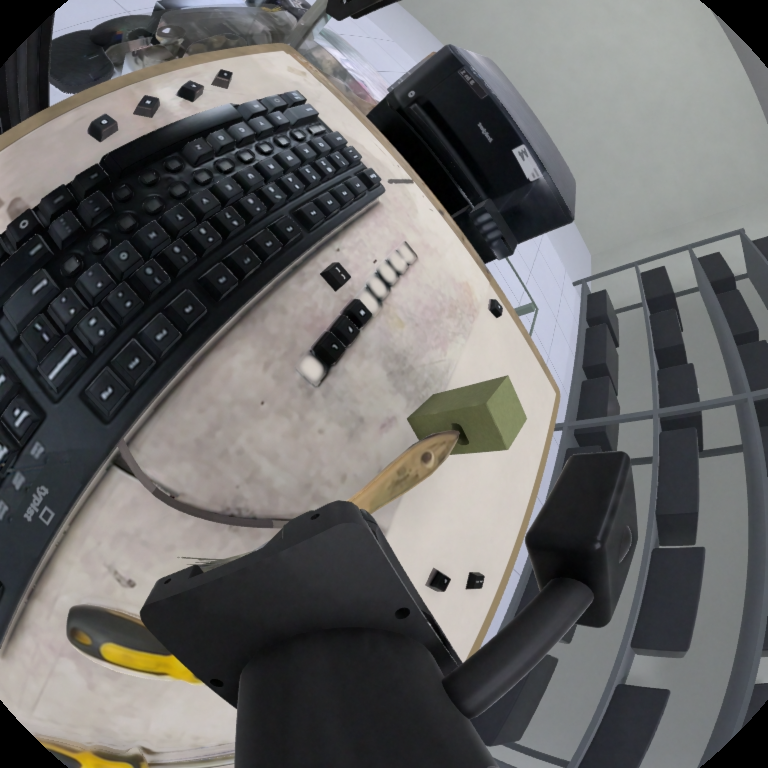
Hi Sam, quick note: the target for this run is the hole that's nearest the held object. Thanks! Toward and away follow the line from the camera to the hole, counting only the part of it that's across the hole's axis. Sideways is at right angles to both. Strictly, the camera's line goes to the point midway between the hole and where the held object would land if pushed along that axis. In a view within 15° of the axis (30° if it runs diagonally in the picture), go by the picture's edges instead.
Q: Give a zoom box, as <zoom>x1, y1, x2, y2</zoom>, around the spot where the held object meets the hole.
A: <zoom>390, 390, 490, 490</zoom>
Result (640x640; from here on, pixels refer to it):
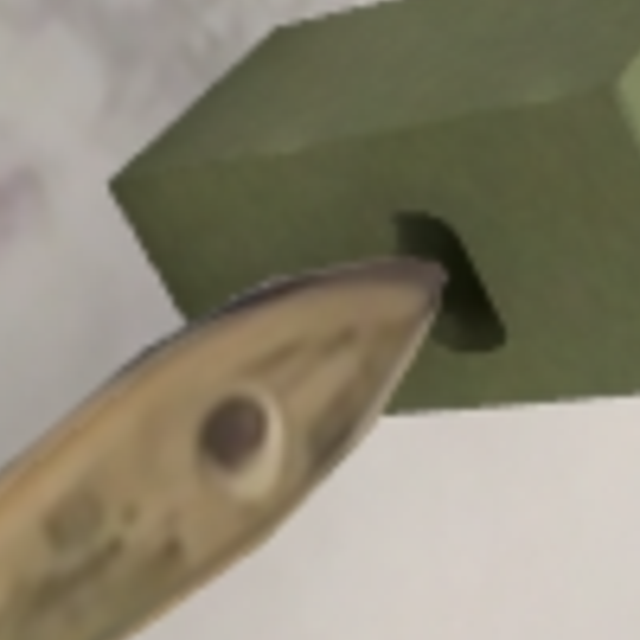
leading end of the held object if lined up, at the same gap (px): [431, 295]
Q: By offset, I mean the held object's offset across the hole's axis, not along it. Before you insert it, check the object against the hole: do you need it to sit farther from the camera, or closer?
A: Farther
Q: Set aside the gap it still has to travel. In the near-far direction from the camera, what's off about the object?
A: It's too near the camera.
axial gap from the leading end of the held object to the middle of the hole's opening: 2 mm
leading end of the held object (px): [430, 269]
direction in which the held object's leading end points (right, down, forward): [0.74, -0.43, 0.52]
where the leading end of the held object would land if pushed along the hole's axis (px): [440, 258]
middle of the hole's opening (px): [441, 284]
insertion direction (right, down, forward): [0.62, -0.48, 0.62]
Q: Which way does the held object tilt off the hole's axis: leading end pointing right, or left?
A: right
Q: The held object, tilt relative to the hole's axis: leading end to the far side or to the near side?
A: near side
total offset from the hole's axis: 4 mm
